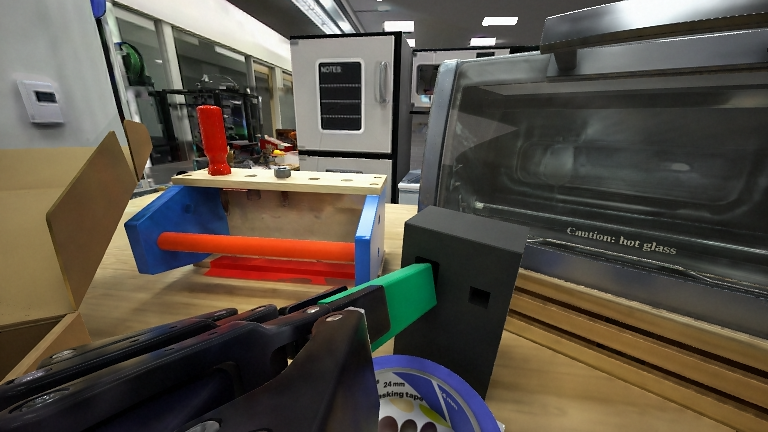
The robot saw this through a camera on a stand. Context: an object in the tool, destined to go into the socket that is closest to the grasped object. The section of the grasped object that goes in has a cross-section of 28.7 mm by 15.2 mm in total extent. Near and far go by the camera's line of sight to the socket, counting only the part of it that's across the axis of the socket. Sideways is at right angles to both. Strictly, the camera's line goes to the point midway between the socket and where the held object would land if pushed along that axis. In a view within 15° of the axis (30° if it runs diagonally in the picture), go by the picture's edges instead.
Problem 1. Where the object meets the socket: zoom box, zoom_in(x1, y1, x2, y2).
zoom_in(330, 200, 480, 350)
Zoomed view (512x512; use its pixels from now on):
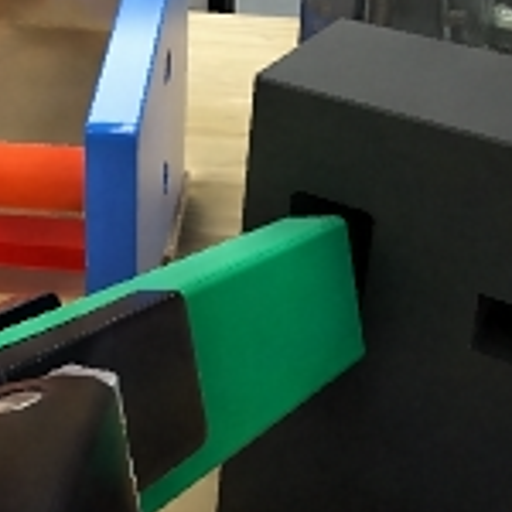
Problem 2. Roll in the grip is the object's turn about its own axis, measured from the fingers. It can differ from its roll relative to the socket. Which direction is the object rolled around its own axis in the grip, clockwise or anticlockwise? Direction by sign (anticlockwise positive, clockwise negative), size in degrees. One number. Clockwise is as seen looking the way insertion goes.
-2
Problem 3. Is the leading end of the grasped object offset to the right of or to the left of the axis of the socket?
right
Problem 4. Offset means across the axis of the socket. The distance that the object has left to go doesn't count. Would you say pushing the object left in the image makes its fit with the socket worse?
No
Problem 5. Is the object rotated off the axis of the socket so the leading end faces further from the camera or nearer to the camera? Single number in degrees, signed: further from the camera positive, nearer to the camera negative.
9
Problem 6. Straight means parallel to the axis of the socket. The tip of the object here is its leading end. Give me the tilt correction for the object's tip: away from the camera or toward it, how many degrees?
Toward the camera, 9°
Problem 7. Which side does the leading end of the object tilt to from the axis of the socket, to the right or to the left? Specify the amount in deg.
10 degrees right
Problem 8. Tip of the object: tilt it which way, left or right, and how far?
10° to the left
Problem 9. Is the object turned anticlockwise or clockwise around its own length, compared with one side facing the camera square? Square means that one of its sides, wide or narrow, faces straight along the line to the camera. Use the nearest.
clockwise
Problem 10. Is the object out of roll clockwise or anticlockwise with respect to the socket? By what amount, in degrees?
21 degrees anticlockwise
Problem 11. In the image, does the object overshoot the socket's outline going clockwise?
No.
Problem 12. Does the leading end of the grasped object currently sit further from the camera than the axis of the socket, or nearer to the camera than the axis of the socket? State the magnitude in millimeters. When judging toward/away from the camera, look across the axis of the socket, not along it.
1.3 mm further
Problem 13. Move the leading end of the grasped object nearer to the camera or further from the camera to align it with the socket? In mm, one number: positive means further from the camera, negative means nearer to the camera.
-1.3
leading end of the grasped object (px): [322, 286]
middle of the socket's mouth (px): [324, 268]
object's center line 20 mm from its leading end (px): [274, 313]
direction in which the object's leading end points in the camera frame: [0.56, -0.05, 0.83]
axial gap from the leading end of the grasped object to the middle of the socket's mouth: 3.6 mm
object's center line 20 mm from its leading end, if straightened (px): [279, 337]
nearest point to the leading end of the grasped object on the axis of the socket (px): [317, 276]
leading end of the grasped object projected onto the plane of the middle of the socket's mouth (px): [328, 278]
